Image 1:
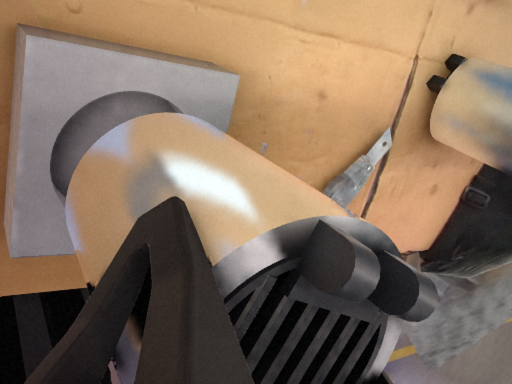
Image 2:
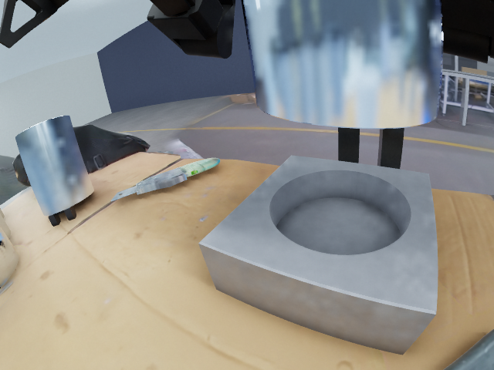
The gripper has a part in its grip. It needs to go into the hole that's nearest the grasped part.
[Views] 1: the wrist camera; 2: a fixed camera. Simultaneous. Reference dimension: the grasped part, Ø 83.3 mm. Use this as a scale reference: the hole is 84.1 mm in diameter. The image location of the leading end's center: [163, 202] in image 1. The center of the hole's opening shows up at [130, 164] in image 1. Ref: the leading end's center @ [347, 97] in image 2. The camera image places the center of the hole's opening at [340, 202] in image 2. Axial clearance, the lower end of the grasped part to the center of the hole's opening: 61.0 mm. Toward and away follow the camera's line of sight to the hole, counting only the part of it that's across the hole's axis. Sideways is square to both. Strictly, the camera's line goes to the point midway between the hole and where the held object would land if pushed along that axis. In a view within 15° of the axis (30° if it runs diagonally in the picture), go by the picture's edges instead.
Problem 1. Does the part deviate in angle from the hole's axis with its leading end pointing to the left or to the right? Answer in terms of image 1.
right
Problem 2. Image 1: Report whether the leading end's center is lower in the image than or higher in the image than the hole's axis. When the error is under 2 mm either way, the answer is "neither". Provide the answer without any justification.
higher
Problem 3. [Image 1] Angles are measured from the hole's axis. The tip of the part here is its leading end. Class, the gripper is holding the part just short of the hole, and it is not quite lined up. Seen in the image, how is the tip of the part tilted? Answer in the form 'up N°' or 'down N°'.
down 4°
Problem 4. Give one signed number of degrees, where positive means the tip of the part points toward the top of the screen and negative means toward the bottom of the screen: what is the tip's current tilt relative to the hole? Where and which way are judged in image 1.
-4
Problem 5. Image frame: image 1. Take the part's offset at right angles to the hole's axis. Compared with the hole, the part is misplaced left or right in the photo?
Left
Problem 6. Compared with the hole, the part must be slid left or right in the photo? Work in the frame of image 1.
Right
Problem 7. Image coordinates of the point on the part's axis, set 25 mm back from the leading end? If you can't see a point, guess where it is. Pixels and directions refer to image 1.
[182, 225]
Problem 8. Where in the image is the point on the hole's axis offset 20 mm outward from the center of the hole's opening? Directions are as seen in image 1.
[141, 178]
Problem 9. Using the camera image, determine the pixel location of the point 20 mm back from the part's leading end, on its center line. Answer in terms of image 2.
[346, 54]
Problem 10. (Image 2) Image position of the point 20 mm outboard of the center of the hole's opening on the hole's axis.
[342, 171]
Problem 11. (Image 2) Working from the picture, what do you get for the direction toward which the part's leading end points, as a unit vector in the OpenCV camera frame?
[0.14, 0.83, 0.53]
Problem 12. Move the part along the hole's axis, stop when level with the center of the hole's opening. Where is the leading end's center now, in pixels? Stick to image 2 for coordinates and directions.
[345, 208]
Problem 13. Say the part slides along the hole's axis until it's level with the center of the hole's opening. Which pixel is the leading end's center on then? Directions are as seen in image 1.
[125, 155]
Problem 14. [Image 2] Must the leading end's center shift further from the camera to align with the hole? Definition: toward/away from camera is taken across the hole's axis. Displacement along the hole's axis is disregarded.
yes
